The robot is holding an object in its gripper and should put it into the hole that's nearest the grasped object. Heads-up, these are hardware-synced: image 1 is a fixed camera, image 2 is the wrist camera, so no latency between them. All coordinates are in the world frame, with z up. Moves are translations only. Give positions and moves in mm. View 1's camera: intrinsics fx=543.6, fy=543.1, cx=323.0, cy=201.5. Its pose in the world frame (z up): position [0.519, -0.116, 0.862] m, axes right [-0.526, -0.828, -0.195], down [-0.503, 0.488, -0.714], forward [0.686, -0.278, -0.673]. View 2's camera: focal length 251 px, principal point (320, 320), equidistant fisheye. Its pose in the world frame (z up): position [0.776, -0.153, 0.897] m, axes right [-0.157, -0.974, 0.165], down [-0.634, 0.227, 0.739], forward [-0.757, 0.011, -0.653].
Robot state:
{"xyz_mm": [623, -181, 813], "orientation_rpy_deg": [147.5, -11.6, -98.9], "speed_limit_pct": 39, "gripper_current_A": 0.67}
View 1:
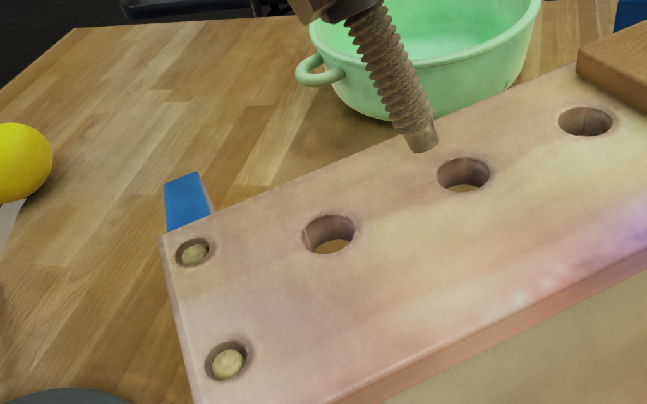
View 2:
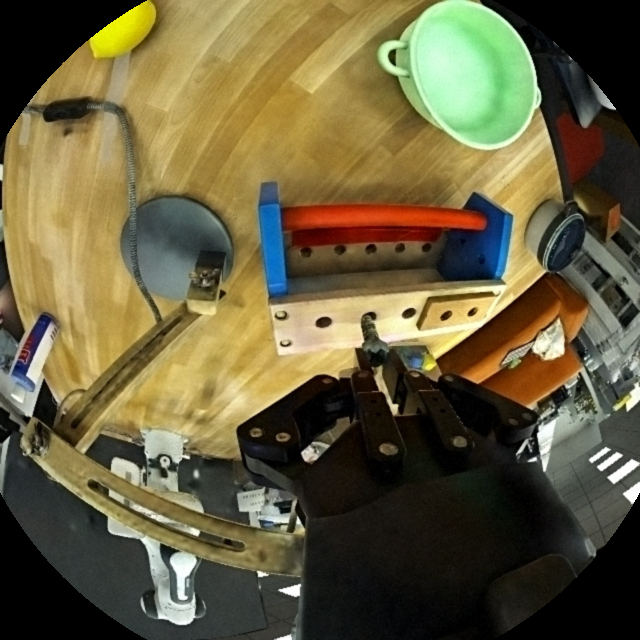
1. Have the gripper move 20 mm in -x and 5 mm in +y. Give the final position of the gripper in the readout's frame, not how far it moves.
[603, -176, 813]
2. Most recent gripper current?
0.67 A
